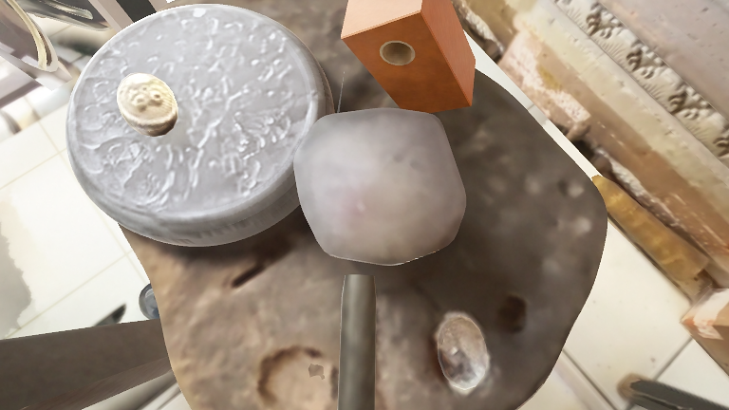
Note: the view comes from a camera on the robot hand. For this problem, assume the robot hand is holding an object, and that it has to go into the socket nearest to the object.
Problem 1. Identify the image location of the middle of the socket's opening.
(397, 53)

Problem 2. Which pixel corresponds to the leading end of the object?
(359, 275)

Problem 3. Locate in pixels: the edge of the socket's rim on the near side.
(399, 42)

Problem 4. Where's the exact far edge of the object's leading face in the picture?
(359, 276)

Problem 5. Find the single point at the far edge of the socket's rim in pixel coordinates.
(395, 63)

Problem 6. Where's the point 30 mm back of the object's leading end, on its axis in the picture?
(356, 391)

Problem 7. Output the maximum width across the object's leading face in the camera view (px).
31 px

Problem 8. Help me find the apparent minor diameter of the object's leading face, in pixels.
2 px

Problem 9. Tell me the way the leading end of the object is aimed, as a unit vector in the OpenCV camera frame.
[0.02, -0.97, 0.26]

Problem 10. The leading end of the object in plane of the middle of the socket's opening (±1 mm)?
no

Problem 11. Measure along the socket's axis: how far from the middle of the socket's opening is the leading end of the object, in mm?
76.8 mm

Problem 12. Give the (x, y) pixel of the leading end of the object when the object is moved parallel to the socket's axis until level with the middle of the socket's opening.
(396, 50)

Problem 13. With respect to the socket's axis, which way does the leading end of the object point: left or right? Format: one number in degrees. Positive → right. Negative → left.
-8

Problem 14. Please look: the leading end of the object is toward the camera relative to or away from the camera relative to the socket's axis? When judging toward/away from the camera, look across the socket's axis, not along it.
toward

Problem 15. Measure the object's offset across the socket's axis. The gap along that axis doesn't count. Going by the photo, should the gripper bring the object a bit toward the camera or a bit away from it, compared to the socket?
A bit away from the camera, 1.6 mm.
